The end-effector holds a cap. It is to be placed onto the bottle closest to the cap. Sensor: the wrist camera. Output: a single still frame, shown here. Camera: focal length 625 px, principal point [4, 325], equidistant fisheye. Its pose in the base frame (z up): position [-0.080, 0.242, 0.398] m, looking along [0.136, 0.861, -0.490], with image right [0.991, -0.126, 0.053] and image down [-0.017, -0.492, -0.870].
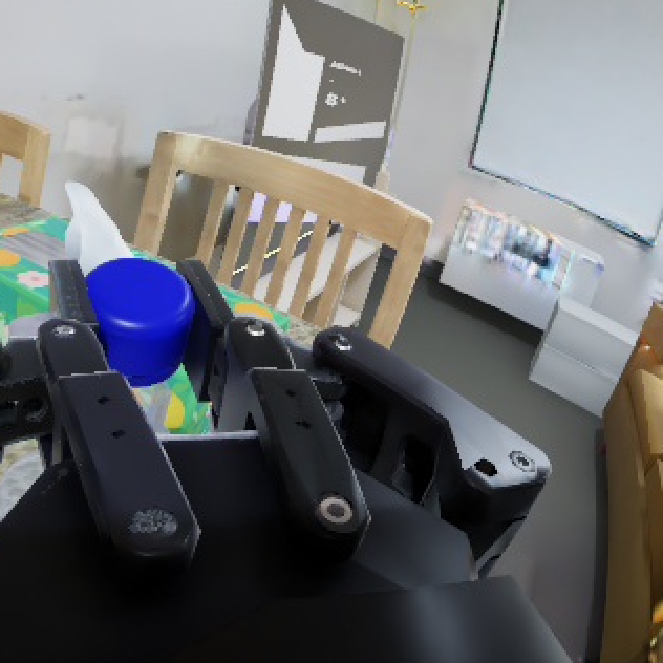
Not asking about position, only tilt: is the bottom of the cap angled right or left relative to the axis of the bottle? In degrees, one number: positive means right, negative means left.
0.4
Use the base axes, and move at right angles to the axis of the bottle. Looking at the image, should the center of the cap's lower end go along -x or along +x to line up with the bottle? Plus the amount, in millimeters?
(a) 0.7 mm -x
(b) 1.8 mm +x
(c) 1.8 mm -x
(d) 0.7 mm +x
b
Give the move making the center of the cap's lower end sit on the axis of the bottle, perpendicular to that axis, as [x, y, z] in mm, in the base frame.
[1.8, -0.6, 0.0]
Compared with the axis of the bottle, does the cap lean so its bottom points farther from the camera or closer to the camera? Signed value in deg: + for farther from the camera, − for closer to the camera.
14.8
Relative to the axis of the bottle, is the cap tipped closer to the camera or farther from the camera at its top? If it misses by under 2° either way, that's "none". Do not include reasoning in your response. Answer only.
Closer
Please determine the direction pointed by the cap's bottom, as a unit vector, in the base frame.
[0.10, 0.23, -0.97]
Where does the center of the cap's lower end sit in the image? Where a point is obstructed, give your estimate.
[129, 346]
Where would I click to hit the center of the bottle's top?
[129, 383]
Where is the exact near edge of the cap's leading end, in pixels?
[121, 387]
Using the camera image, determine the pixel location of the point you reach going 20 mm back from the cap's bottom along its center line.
[138, 289]
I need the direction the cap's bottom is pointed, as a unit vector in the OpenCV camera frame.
[0.02, 0.72, 0.69]
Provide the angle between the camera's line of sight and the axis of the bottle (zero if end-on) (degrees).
56.7°
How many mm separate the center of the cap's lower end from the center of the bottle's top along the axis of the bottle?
11.6 mm
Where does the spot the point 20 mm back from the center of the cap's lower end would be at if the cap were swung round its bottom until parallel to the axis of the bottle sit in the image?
[140, 278]
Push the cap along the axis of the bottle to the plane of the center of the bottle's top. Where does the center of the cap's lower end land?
[122, 382]
